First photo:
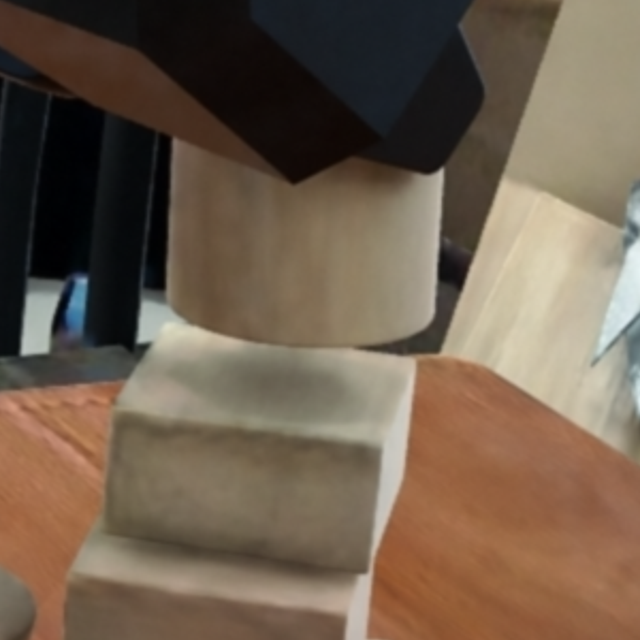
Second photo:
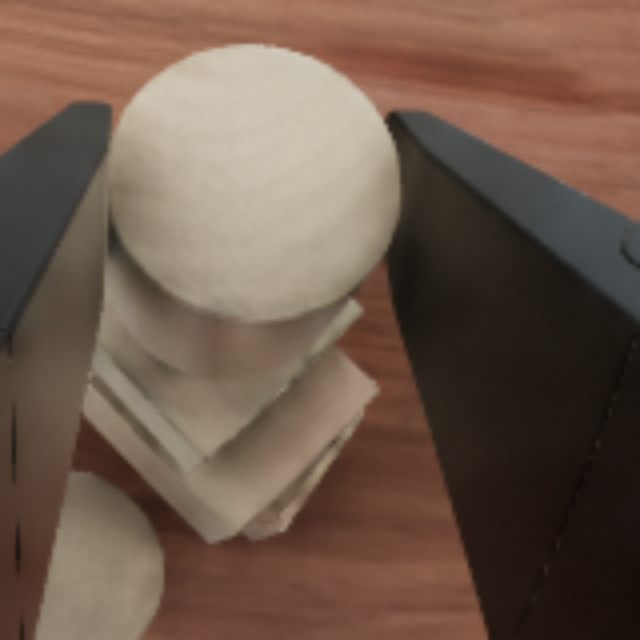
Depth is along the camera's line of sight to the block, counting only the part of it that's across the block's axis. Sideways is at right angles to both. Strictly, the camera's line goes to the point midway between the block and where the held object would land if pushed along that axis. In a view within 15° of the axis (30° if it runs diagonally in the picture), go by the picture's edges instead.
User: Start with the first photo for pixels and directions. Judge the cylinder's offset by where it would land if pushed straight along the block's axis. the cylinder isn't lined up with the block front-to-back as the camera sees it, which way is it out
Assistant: back, away from the camera

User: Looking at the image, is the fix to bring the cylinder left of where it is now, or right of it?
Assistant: The fix is to bring it left.

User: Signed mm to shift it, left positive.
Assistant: 2.5 mm

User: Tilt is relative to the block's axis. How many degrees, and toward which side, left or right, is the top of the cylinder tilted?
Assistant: 2 degrees, left

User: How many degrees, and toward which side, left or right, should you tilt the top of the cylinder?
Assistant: 2 degrees, right

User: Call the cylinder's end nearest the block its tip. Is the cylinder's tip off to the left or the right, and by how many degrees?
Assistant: The right, 2°
